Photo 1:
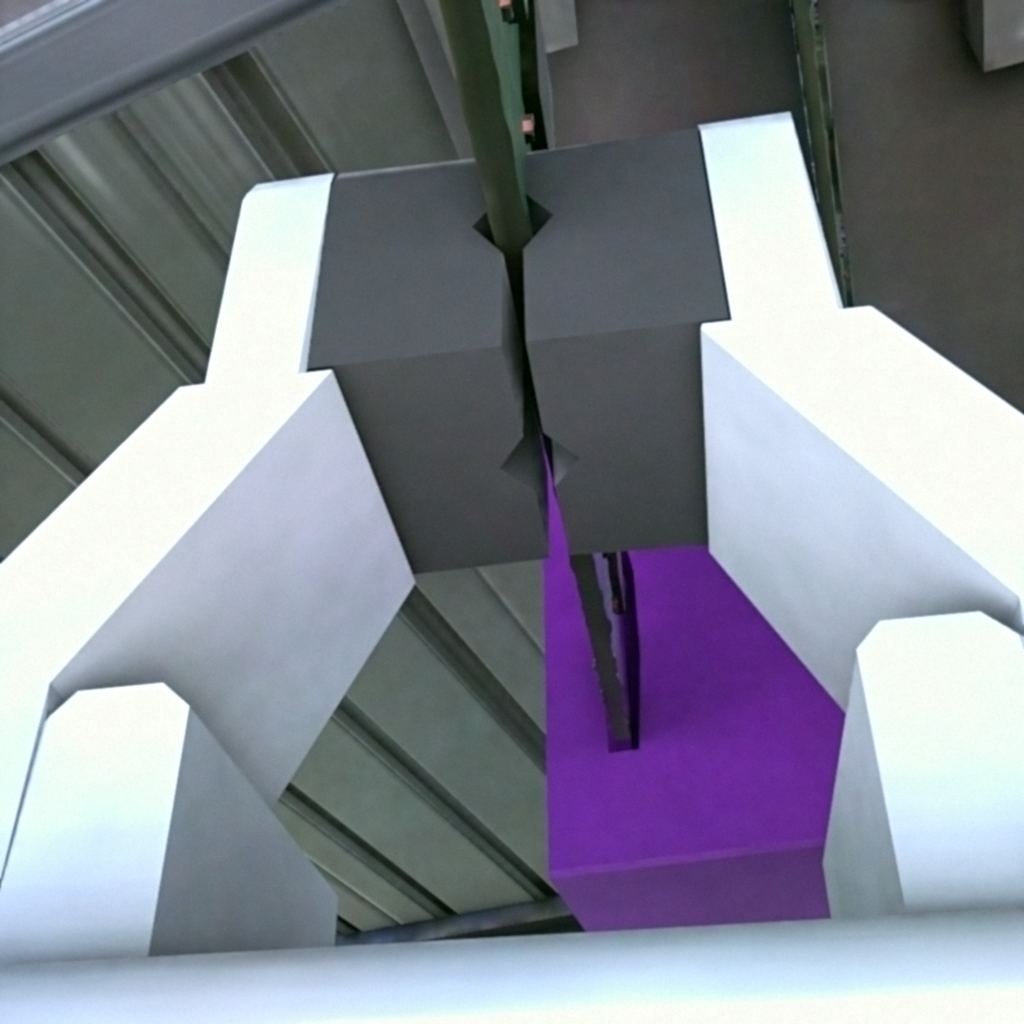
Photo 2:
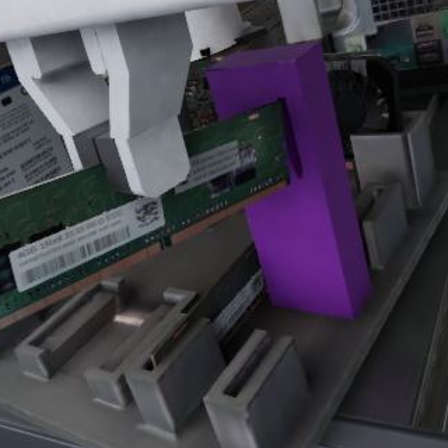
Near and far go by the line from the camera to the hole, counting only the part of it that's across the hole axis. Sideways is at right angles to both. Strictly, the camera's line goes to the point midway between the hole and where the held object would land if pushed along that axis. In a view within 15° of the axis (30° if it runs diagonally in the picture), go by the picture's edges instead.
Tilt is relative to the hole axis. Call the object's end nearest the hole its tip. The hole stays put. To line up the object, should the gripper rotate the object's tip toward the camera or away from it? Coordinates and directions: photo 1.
Rotate the tip 12° toward the camera.

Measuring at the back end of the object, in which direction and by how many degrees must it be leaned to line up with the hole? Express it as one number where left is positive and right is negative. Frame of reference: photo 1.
+5°

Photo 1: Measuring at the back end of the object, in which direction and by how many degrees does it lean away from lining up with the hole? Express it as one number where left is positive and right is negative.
-5°
